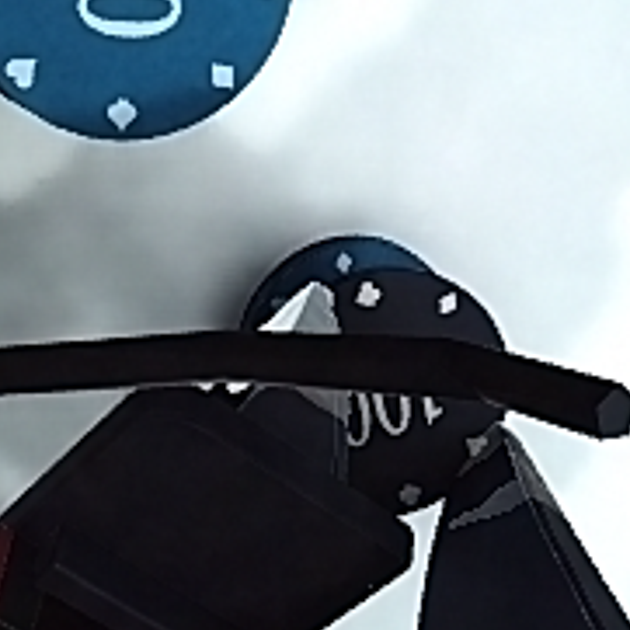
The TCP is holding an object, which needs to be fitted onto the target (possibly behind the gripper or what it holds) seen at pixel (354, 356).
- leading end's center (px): (383, 391)
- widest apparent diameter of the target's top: 234 px
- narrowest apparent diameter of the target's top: 205 px
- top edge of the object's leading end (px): (379, 265)
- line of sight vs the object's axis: 26°
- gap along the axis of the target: 23.0 mm
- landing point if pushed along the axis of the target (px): (330, 343)
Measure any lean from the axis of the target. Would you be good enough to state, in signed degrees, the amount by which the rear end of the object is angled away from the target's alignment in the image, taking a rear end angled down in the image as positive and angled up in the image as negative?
-3°
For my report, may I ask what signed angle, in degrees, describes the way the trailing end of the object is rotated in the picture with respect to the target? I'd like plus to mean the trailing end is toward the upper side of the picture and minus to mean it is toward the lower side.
+3°
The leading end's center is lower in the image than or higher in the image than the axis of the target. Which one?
higher
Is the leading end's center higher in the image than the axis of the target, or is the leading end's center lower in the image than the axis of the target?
higher
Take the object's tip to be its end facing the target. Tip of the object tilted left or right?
Right
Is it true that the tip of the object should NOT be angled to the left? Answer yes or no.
no
